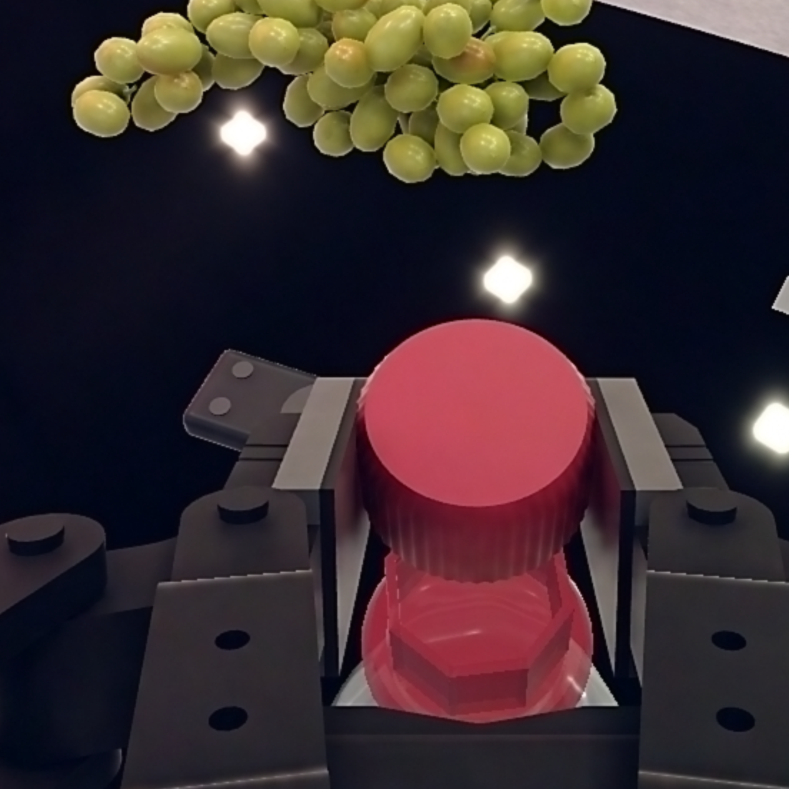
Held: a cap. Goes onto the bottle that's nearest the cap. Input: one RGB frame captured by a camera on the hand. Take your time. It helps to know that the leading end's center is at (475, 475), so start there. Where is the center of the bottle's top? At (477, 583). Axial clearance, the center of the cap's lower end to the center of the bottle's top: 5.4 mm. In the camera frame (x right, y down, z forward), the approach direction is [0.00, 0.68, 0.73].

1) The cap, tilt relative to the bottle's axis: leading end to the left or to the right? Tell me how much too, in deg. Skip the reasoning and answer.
0.0°
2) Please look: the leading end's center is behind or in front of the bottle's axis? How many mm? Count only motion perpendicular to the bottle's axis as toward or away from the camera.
Behind, 12.5 mm
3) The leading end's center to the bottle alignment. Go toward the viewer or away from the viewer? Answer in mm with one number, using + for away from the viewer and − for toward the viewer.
-12.5
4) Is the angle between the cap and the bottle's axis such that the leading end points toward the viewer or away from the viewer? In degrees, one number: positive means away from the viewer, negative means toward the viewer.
0.8
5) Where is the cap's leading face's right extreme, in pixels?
(591, 476)
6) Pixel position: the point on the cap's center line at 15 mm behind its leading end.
(476, 411)
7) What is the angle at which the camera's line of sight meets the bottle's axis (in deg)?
26.3°
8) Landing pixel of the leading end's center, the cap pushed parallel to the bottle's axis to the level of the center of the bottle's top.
(475, 496)
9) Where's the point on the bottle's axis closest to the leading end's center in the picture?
(477, 563)
